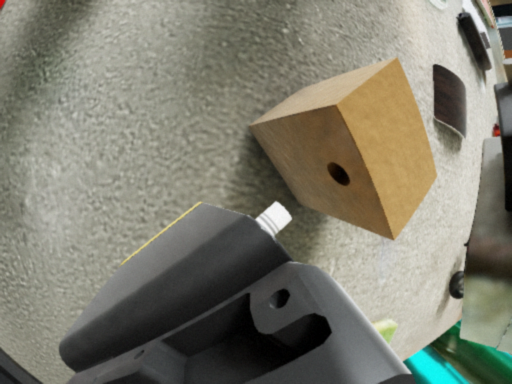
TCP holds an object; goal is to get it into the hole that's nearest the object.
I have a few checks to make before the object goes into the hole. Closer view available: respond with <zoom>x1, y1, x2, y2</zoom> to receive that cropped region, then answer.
<zoom>250, 140, 370, 260</zoom>
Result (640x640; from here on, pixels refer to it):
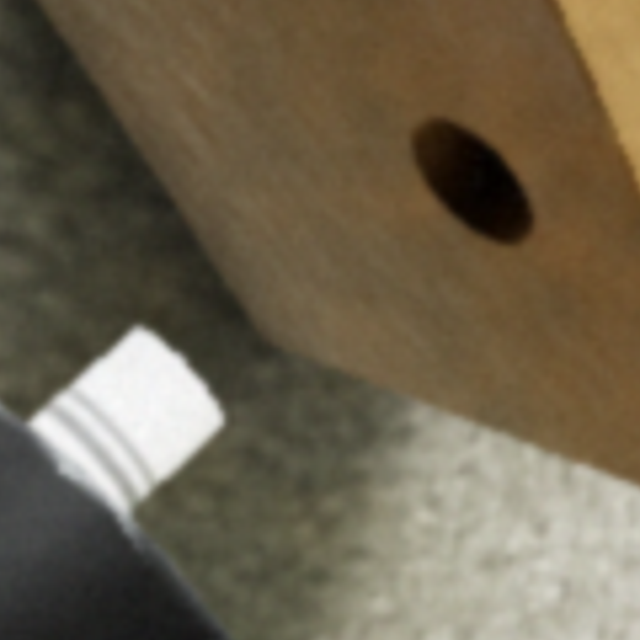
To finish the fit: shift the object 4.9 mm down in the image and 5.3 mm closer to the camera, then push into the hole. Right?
Yes. It's already straight, so go ahead.
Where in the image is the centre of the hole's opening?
(470, 182)
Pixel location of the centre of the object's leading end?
(177, 378)
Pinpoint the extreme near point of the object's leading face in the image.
(188, 367)
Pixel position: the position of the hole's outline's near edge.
(500, 156)
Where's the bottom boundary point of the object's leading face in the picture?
(221, 427)
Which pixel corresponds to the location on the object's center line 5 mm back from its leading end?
(133, 418)
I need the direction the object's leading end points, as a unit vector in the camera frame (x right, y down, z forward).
[0.75, -0.63, 0.19]
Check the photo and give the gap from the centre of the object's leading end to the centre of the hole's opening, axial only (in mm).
29.5 mm
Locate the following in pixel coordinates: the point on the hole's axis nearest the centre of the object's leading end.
(229, 413)
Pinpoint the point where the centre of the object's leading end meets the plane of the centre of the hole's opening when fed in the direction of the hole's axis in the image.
(412, 161)
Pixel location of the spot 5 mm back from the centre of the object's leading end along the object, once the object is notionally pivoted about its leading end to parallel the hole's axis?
(133, 418)
